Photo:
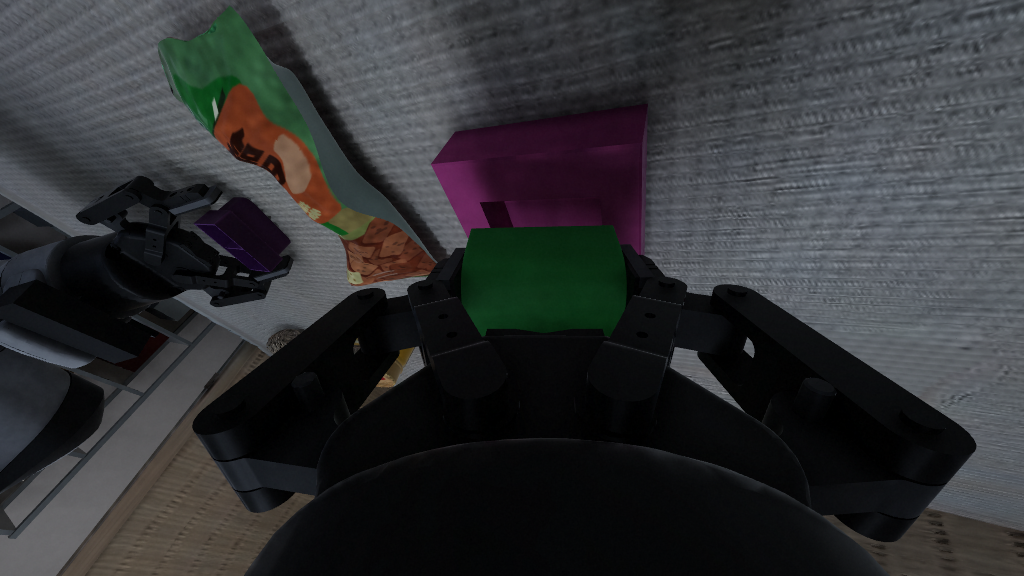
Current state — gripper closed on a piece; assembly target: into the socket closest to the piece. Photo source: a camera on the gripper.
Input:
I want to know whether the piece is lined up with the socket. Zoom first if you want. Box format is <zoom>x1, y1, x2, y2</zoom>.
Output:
<zoom>380, 100, 690, 410</zoom>
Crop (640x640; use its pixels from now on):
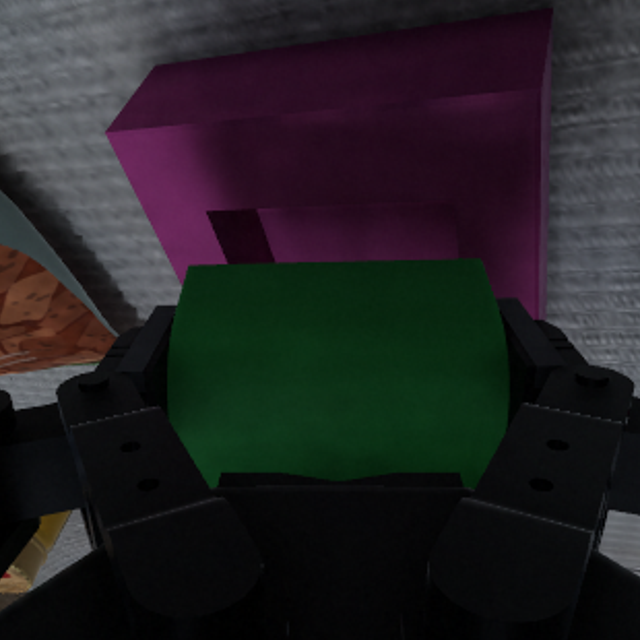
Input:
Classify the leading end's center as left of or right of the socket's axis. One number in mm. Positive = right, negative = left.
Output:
2.9
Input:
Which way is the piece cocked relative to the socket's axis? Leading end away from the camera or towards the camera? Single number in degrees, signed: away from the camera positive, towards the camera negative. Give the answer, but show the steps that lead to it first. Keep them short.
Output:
If it were straight, the piece would be seen about 54° from end-on
It's seen about 39° from end-on
Its back end leans 54 - 39 = 15° towards the camera, so its leading end points away from the camera
=> 15
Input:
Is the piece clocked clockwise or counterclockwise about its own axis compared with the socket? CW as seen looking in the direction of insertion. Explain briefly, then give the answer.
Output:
Across its leading end, its midline runs from [204, 376] to [464, 373]
Matched to the socket, that would run from [209, 394] to [464, 354]
So it's rolled about 11° clockwise
=> clockwise
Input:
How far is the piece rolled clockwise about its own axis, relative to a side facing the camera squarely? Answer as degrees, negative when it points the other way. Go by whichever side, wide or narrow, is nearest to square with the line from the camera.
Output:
1
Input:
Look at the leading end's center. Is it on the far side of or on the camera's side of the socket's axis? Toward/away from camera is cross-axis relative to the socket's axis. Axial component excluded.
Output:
camera's side
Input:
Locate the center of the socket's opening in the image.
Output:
[345, 299]
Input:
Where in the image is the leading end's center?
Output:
[332, 375]
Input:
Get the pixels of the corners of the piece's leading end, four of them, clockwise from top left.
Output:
[187, 265], [482, 258], [449, 464], [218, 464]
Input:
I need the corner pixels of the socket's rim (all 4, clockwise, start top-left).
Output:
[205, 211], [453, 199], [471, 379], [271, 368]
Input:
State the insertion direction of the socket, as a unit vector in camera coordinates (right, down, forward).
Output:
[0.29, -0.78, 0.55]
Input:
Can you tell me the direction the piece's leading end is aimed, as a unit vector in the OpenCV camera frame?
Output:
[0.05, -0.65, 0.76]
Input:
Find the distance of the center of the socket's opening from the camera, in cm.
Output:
19.8 cm
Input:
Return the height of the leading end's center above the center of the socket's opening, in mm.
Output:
33.8
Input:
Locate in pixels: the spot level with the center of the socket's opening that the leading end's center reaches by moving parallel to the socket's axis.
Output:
[363, 279]
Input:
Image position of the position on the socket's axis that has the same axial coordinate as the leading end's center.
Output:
[314, 393]
